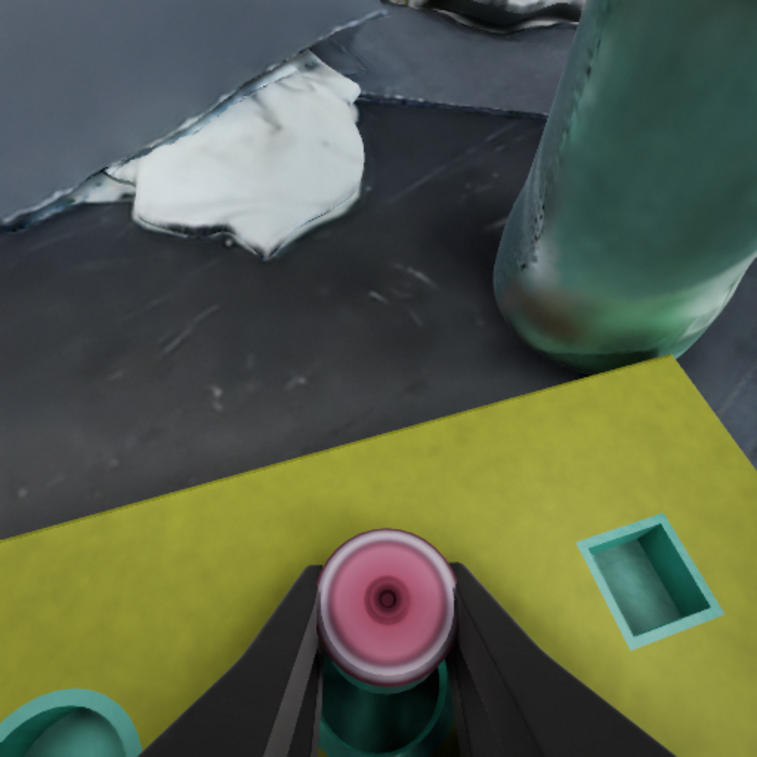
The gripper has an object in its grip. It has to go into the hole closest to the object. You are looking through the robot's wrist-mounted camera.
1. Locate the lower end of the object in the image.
[385, 620]

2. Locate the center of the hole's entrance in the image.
[379, 674]

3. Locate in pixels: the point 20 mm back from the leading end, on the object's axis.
[387, 599]

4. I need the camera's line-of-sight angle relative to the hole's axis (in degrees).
4 degrees

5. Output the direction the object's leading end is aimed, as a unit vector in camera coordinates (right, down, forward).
[-0.01, 0.55, 0.84]

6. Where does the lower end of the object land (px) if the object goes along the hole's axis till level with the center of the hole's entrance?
[384, 622]

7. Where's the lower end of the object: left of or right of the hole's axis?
Right

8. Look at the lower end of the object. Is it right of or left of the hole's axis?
Right

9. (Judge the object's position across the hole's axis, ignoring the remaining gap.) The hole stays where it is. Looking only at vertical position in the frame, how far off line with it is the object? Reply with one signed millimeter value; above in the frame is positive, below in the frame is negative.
+9.4 mm

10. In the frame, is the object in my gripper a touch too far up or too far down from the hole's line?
up

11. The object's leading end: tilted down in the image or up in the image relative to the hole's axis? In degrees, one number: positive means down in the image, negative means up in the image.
1
